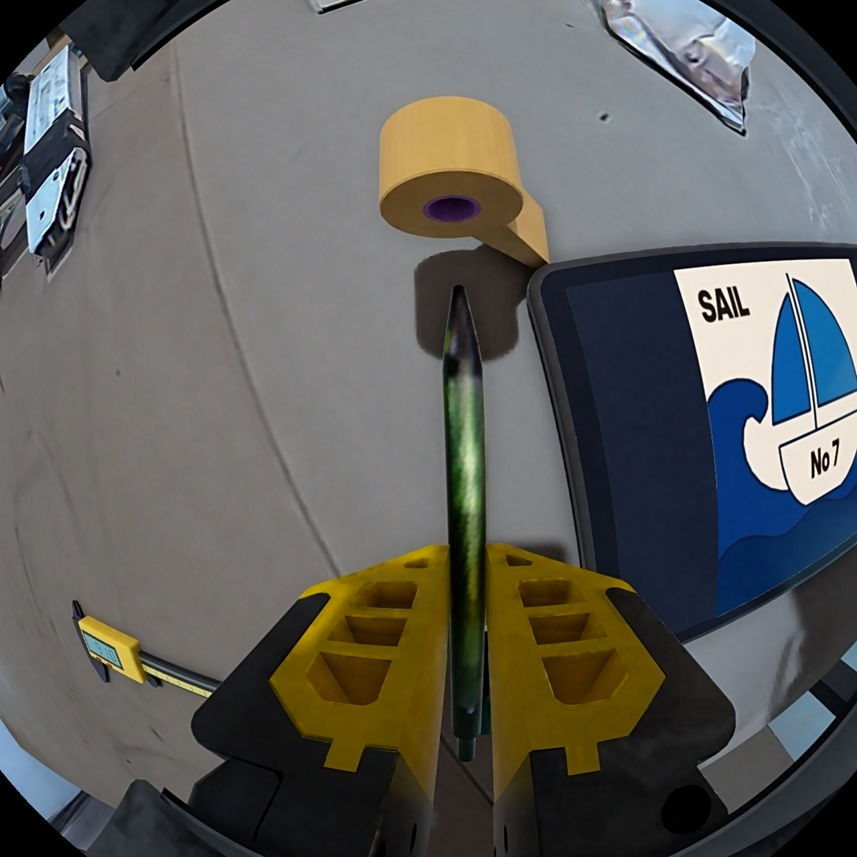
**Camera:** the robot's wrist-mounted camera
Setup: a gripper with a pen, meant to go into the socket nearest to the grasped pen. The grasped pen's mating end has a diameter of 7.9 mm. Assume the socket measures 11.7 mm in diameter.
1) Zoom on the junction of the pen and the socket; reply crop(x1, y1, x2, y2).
crop(300, 170, 550, 420)
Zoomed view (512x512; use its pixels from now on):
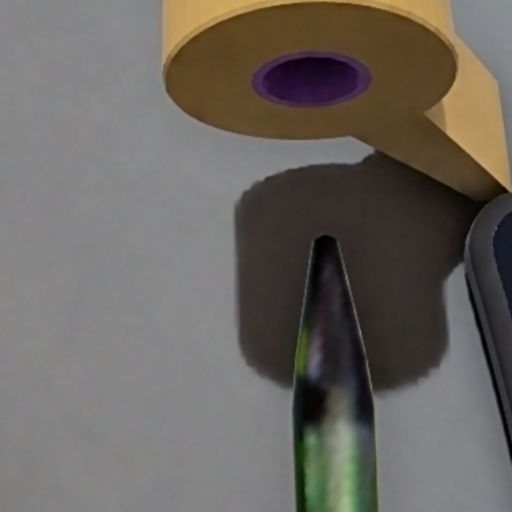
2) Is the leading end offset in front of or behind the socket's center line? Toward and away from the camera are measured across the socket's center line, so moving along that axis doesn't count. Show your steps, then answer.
Leading end at (324, 232), socket at (311, 81)
Gap along the axis ≈ 19.0 mm
Pushed straight in, it lands at (315, 93)
Its miss has a component of 11.9 px away from the viewer
Scale that way ≈ 3.8 px/mm
Offset = 11.9 / 3.8 = 3.1 mm
Answer: behind
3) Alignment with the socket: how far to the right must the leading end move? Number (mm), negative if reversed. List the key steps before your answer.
Leading end at (324, 232), socket at (311, 81)
Gap along the axis ≈ 19.0 mm
Pushed straight in, it lands at (315, 93)
Its miss has a component of 3.1 px to the right
Scale that way ≈ 8.26 px/mm
Offset = 3.1 / 8.26 = 0.4 mm
Answer: -0.4
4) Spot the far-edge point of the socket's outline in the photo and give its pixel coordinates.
(313, 103)
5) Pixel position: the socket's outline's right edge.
(361, 79)
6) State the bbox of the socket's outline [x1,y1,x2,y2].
[262, 57, 360, 103]
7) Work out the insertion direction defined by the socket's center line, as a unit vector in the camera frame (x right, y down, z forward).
[-0.04, -1.00, -0.06]
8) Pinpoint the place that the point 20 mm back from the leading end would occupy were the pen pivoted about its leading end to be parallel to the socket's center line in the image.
(332, 400)
